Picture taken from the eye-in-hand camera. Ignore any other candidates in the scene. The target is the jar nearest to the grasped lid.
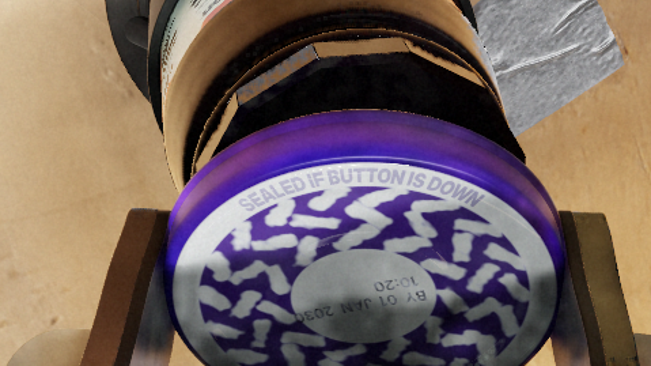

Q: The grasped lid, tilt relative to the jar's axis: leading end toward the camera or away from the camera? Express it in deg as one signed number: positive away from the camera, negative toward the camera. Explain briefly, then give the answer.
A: Leading end at (362, 261)
10 mm back along its center line: (363, 306)
If it were straight, that would be at (373, 293)
The difference has a component of 11.0 px away from the camera
At about 5.15 px/mm, that's 11.0 / 5.15 = 2.1 mm
Its back end leans asin(2.1 / 10) = 12° that way, so its leading end points toward the camera
=> -12
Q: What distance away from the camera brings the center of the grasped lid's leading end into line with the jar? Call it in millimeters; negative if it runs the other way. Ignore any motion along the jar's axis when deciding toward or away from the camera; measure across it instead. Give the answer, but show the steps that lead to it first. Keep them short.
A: Leading end at (362, 261), jar at (364, 208)
Gap along the axis ≈ 12.2 mm
Pushed straight on, it lands at (350, 225)
Its miss has a component of 11.4 px away from the camera
Scale that way ≈ 4.81 px/mm
Offset = 11.4 / 4.81 = 2.4 mm
=> -2.4
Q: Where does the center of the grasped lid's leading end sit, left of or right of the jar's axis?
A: Left
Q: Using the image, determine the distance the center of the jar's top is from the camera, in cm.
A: 18.9 cm
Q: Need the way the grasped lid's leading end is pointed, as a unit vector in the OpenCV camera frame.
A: [0.02, -0.64, 0.77]
